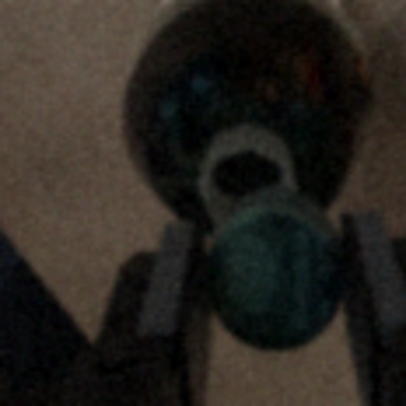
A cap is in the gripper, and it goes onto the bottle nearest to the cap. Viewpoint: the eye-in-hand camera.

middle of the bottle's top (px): [247, 188]
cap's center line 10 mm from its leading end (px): [274, 271]
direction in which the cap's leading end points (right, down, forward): [0.01, -0.10, 0.99]
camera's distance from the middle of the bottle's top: 17.5 cm
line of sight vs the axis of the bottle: 24 deg
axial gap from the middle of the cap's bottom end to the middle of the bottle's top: 21.7 mm
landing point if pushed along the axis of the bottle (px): [272, 203]
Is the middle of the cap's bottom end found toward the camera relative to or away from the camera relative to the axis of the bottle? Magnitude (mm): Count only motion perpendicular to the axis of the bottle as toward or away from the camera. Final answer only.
3.2 mm away
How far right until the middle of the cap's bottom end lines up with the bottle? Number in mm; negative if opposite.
-5.2
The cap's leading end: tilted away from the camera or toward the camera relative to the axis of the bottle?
away
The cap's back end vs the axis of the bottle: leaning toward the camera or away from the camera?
toward
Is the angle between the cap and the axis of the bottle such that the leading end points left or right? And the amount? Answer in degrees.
1 deg right
